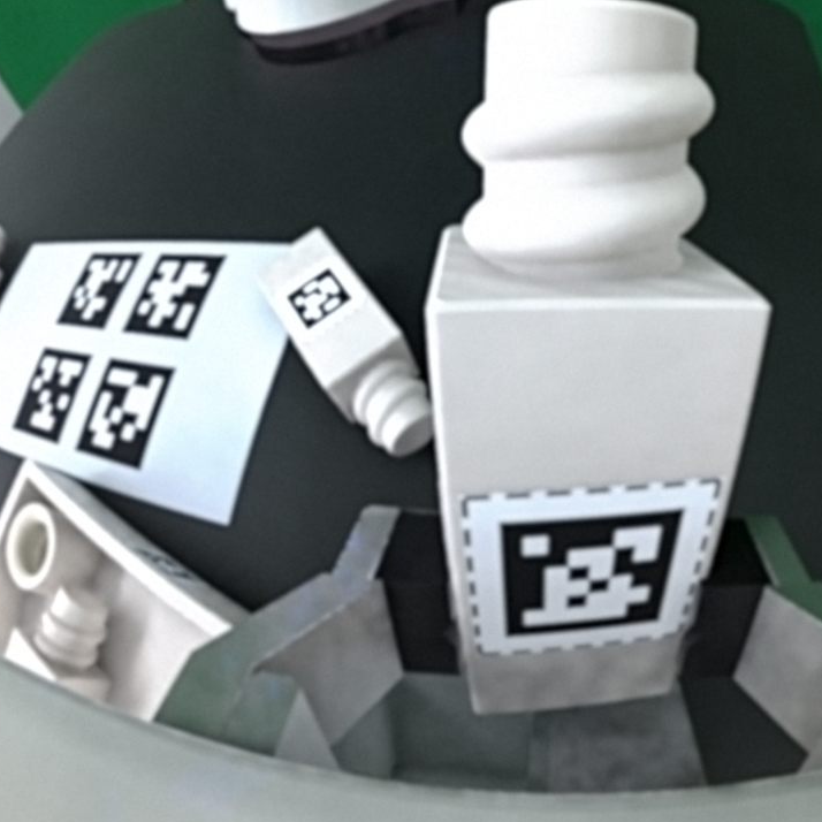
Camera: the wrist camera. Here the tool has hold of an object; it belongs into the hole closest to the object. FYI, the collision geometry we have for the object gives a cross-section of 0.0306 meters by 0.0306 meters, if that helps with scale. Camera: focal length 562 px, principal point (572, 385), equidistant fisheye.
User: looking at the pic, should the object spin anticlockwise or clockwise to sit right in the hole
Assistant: clockwise
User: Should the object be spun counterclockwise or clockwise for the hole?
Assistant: Clockwise
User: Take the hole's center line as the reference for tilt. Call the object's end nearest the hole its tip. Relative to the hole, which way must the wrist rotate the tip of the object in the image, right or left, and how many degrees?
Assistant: Left, 3 degrees
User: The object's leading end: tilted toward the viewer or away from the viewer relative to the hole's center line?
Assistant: Away
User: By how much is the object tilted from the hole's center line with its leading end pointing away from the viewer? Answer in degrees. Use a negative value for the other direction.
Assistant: 20
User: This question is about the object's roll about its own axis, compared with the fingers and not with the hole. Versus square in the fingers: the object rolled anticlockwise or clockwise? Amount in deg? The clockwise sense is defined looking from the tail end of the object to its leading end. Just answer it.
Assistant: 8° anticlockwise
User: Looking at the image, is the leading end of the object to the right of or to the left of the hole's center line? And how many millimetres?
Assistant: 21 mm right
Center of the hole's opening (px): (441, 721)
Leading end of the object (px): (560, 632)
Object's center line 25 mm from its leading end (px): (566, 524)
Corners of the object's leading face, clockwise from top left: (468, 573), (627, 561), (670, 693), (474, 716)
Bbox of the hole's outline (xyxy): [327, 661, 536, 795]
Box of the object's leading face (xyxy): [468, 561, 670, 716]
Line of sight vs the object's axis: 37°
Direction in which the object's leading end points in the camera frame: [-0.05, 0.88, 0.47]
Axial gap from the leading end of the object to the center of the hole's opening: 21 mm
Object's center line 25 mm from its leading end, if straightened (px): (568, 493)
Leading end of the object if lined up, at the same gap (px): (435, 629)
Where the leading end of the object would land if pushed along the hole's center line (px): (555, 722)
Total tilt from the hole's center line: 20°
